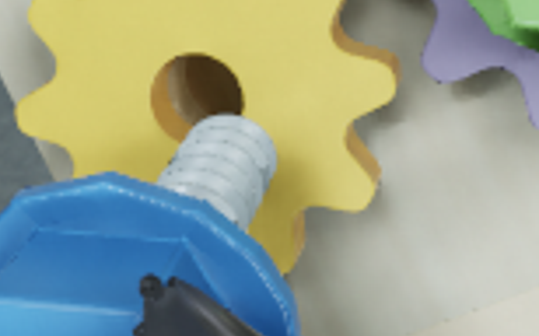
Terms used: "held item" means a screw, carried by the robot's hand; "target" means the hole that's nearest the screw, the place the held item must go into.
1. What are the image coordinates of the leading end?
[237, 152]
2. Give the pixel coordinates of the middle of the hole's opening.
[196, 100]
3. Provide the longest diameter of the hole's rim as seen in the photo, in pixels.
97 px
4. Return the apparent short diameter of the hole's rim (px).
90 px
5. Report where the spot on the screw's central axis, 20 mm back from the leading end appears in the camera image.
[197, 224]
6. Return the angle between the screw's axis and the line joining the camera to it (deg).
27°
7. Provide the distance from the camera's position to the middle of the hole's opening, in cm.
16.7 cm
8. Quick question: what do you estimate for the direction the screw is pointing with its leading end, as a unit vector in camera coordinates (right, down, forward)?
[0.26, -0.34, 0.90]
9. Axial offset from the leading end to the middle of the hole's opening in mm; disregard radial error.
14.8 mm
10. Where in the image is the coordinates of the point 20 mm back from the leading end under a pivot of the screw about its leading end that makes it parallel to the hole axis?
[197, 201]
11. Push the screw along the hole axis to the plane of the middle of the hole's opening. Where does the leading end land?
[261, 124]
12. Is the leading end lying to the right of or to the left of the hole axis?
right
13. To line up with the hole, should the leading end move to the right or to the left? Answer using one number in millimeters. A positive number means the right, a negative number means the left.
-9.2
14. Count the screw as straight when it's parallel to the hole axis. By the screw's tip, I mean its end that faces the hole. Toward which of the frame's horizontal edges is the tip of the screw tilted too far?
Toward the top edge
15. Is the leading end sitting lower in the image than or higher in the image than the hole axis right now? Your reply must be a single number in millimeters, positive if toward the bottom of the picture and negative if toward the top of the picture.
2.7
